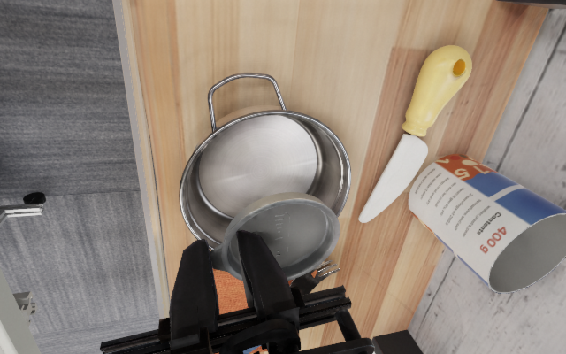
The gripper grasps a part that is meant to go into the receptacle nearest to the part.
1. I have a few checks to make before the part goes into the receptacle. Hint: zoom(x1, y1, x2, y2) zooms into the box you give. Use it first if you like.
zoom(120, 34, 440, 354)
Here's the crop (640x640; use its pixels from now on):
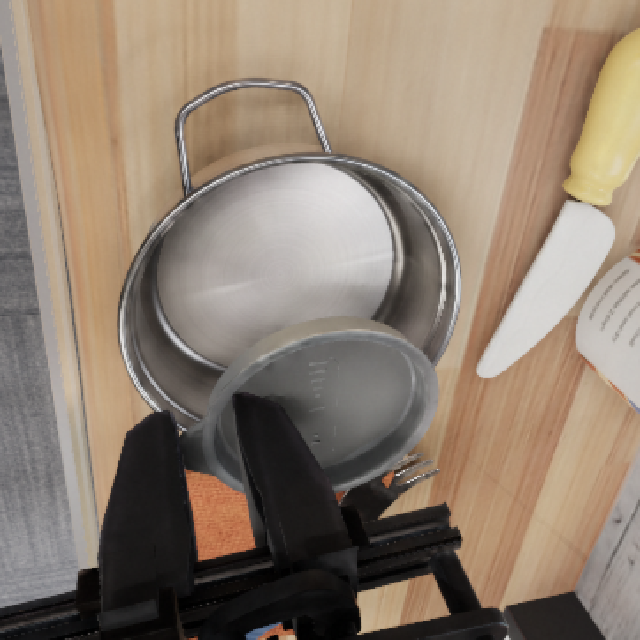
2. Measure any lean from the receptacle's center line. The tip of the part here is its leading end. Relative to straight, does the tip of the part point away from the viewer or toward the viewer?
toward
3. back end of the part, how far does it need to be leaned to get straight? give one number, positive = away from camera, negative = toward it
-7°
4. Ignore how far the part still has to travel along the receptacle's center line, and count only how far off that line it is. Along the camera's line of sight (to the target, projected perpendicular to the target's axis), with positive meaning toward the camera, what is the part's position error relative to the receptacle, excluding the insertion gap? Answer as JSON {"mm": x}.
{"mm": -16}
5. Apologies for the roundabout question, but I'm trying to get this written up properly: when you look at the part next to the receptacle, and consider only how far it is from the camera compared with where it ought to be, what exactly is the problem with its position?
It's too far from the camera
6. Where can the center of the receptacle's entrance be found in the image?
(302, 324)
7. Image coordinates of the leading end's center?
(317, 402)
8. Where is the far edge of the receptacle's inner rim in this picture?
(346, 435)
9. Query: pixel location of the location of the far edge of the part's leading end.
(343, 462)
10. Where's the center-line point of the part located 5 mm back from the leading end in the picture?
(322, 416)
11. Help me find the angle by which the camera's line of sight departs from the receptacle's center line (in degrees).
35
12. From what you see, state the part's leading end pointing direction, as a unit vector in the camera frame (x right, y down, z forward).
[-0.26, -0.59, 0.77]
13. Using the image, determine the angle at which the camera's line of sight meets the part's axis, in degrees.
50
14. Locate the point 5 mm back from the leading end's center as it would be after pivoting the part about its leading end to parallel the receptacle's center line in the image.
(322, 414)
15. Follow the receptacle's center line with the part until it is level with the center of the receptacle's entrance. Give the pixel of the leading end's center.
(305, 371)
